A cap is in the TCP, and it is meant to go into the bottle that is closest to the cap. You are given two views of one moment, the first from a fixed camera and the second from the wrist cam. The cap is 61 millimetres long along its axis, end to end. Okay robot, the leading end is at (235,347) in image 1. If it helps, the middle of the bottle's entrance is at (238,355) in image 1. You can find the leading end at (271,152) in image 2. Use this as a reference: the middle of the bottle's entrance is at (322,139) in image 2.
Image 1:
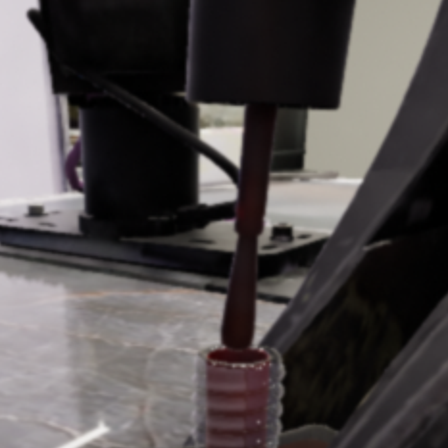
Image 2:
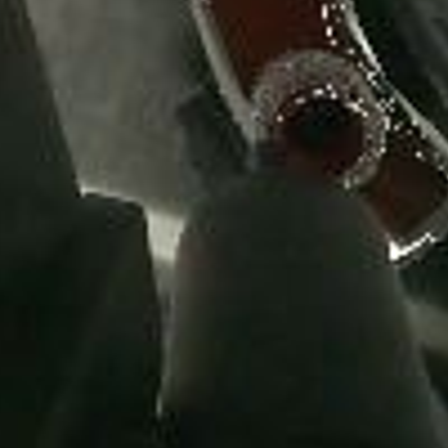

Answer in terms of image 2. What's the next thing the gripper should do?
Tilt the cap's back end 3.5° toward the top of the picture, pivoting on its leading end. Move the cap 4.6 mm right. Then slide it straight in.
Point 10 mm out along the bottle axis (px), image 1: (241,274)
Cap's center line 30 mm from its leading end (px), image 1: (266,44)
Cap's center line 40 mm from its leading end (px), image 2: (289,366)
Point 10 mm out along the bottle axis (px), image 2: (329,170)
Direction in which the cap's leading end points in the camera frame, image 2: [-0.06, -0.36, 0.93]
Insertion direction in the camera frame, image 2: [-0.06, -0.30, 0.95]
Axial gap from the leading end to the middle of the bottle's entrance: 2.6 mm
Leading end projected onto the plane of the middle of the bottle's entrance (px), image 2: (270,145)
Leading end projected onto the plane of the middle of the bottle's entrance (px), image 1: (235,367)
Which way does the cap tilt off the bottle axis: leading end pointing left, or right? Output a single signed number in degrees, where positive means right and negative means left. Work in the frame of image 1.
-3.4
